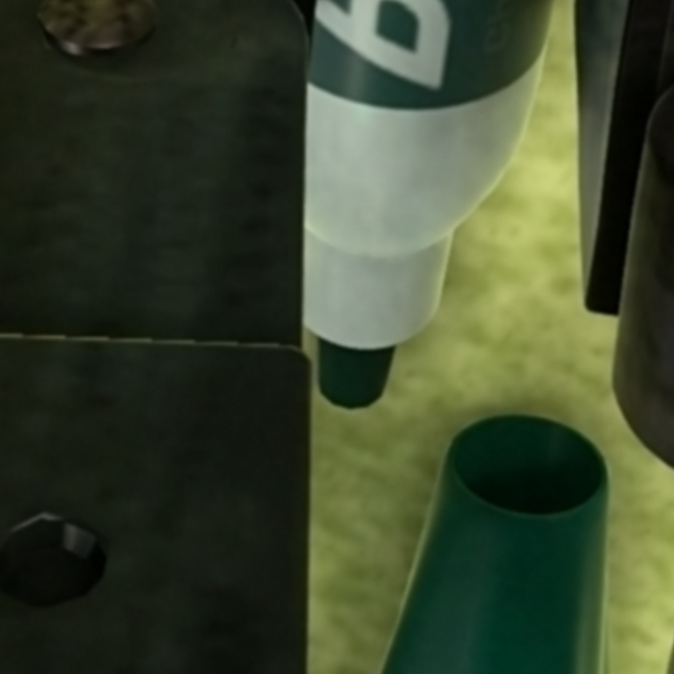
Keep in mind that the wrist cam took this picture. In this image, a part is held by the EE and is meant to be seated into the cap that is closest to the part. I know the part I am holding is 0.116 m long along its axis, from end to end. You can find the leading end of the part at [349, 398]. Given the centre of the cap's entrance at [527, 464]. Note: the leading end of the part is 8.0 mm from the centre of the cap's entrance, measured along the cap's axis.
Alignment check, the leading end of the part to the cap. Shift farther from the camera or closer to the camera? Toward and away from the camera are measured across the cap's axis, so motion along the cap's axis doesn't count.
Farther
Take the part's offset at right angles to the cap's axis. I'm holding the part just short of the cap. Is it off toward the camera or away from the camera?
It's off toward the camera.
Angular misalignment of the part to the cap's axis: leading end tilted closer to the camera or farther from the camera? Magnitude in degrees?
16° farther
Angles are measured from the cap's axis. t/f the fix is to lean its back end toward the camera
false
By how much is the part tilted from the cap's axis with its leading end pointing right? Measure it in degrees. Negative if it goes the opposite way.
-1
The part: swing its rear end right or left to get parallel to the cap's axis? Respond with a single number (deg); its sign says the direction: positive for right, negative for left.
-1
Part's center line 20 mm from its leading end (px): [374, 205]
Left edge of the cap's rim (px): [453, 454]
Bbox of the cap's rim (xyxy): [454, 417, 601, 514]
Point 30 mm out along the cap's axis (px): [586, 108]
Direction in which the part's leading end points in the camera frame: [-0.15, 0.74, 0.66]
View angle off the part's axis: 37°
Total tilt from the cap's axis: 16°
